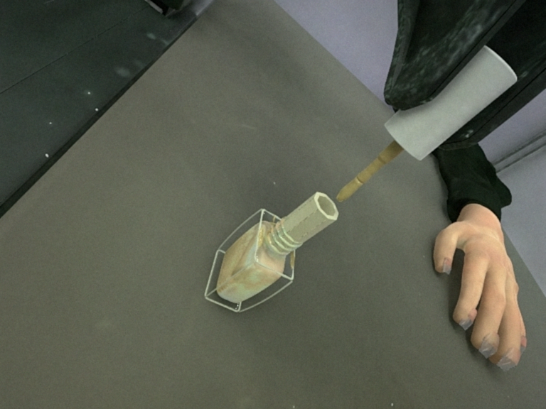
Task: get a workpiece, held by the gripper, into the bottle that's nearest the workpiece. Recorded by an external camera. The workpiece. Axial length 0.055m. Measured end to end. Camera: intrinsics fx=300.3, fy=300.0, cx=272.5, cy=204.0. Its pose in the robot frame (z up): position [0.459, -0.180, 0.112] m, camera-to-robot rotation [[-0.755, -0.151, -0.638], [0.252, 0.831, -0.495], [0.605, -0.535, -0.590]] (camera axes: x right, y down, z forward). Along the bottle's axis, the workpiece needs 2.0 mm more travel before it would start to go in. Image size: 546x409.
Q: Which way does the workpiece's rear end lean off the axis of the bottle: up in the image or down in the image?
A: Up
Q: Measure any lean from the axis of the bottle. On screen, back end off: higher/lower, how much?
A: Higher, 5°
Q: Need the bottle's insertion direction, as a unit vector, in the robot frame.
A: [0.00, 0.00, -1.00]
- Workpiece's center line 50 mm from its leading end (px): (475, 76)
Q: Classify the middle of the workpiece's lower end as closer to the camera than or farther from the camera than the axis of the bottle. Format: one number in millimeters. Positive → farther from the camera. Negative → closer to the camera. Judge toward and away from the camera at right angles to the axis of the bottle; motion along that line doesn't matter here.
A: 5.9
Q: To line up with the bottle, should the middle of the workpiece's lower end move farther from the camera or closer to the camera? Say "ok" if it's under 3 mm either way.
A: Closer
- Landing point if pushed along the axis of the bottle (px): (334, 202)
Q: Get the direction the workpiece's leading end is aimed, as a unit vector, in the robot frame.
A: [0.01, 0.11, -0.99]
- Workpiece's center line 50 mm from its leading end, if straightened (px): (488, 88)
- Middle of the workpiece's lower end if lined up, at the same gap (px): (331, 202)
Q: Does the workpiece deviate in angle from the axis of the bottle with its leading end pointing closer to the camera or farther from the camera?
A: Closer
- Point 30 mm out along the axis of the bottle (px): (404, 147)
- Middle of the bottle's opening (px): (326, 205)
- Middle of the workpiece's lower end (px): (338, 199)
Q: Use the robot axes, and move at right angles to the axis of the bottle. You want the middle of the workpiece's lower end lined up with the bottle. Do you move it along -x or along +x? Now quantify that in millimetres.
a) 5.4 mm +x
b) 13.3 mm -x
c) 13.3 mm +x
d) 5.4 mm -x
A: a
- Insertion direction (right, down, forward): [-0.61, 0.53, 0.59]
